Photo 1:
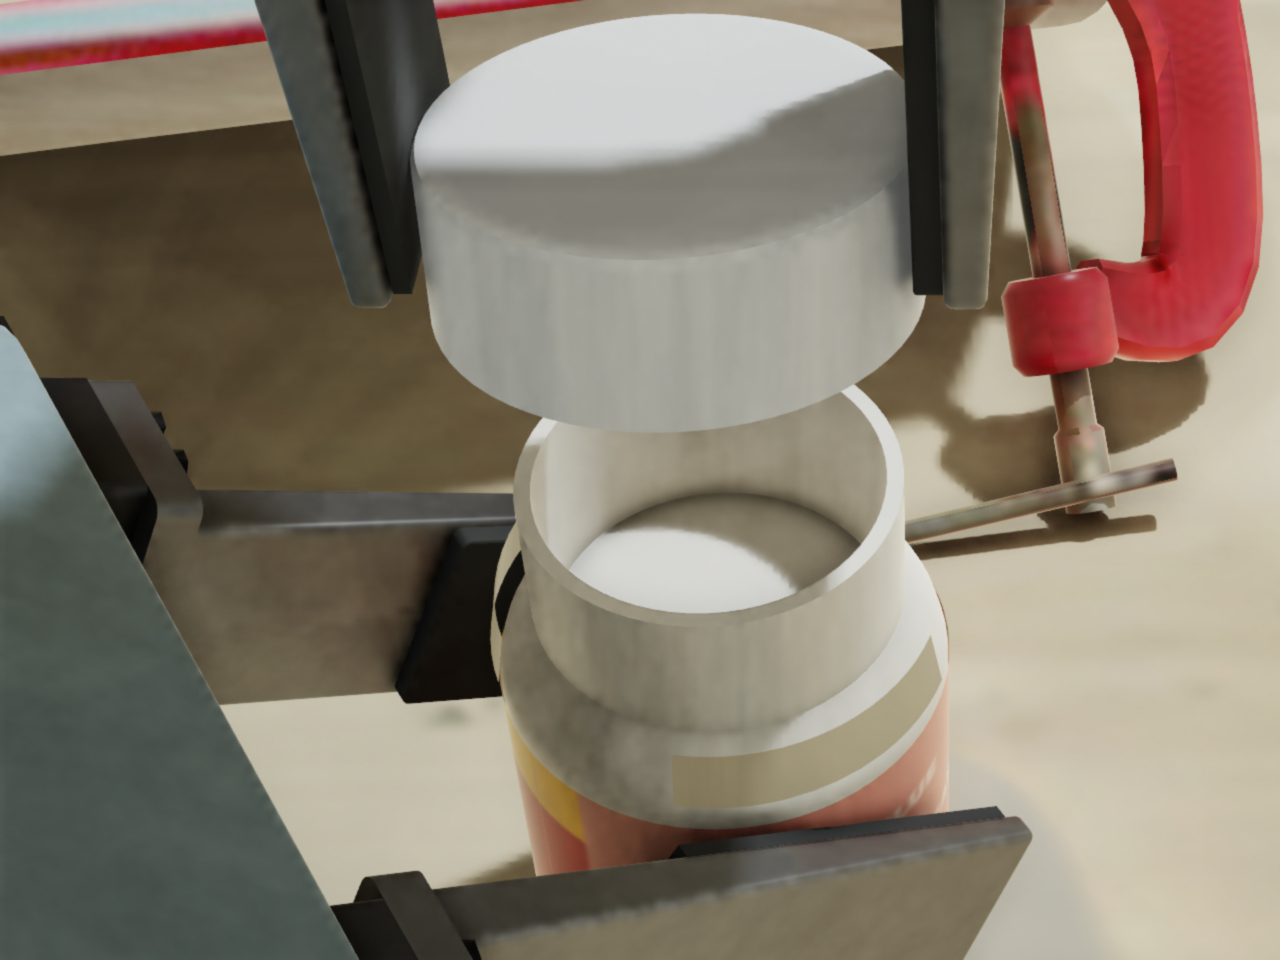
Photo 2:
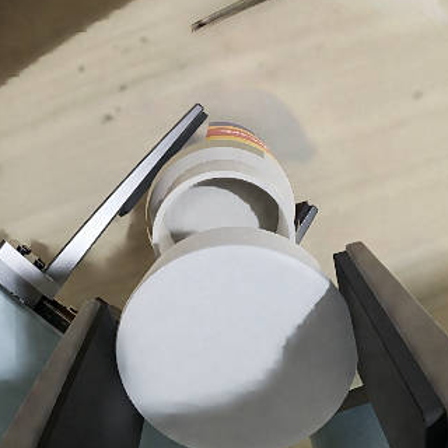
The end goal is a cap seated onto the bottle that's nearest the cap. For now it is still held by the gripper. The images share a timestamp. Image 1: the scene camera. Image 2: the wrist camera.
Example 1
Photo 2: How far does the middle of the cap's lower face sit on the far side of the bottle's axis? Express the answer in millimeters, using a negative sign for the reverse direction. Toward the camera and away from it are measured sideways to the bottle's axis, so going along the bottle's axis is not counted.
+9
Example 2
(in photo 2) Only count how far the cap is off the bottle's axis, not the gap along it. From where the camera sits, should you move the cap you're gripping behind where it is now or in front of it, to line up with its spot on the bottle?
In front
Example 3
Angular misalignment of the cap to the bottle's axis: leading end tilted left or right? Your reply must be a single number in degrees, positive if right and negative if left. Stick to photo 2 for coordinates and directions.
+2
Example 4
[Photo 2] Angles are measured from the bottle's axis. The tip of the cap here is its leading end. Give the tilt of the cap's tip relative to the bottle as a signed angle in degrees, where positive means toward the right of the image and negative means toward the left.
+2°
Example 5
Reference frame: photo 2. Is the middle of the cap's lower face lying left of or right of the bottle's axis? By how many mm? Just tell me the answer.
right, 2 mm
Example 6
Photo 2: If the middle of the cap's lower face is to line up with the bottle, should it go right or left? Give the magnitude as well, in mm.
left, 2 mm
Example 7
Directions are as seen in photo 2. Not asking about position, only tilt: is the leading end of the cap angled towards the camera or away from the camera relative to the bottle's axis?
away
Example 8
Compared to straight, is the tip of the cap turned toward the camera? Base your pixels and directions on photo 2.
No
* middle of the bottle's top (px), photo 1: [707, 476]
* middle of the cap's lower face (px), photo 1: [677, 290]
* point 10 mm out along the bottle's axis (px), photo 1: [700, 417]
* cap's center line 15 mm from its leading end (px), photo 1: [668, 165]
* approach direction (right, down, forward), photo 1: [0.09, 0.69, 0.72]
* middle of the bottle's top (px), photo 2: [224, 241]
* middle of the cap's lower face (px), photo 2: [236, 328]
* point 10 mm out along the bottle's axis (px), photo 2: [224, 254]
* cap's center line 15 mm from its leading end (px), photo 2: [237, 354]
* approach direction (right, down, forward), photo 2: [-0.10, -0.24, 0.96]
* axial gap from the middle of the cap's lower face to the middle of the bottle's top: 38 mm
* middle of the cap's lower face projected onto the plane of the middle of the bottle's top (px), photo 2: [232, 265]
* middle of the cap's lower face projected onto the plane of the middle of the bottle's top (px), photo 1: [703, 532]
